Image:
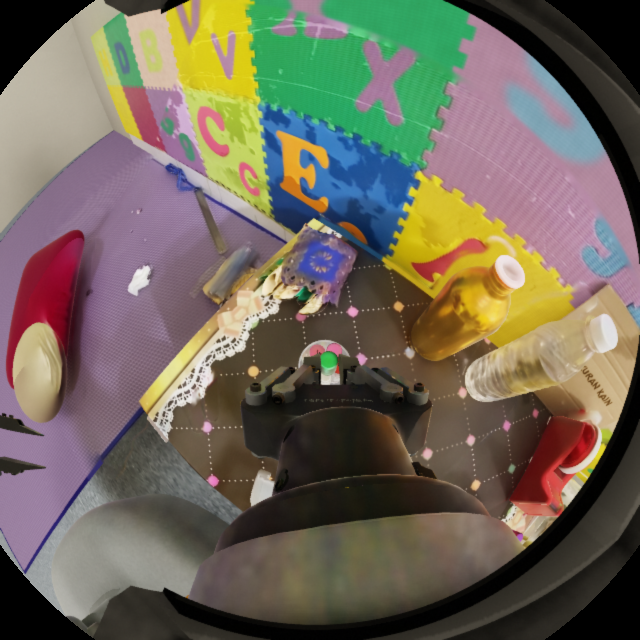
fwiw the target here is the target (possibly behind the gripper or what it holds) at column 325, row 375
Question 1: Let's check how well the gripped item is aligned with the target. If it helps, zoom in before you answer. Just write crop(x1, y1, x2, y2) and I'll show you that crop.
crop(290, 320, 390, 420)
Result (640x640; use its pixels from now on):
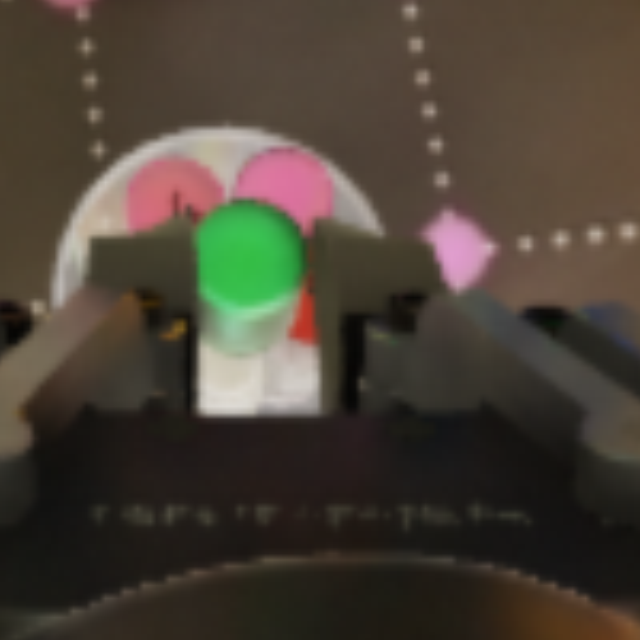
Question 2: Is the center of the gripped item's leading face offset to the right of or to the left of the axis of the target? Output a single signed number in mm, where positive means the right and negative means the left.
0.3
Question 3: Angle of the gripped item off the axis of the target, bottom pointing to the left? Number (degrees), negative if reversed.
0
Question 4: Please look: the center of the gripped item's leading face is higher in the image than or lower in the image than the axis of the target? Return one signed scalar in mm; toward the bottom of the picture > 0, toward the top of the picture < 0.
-1.8
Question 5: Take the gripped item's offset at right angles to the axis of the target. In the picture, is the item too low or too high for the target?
It's too high in the picture.
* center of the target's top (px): (228, 352)
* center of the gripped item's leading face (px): (240, 302)
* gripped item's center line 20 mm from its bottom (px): (247, 261)
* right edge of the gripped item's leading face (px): (297, 302)
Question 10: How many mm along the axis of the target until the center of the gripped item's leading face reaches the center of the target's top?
Hard to tell from nearly end-on: about 20 to 49 mm. A look from the side would help.
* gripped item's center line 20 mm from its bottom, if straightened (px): (248, 272)
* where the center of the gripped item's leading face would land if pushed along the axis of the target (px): (230, 341)
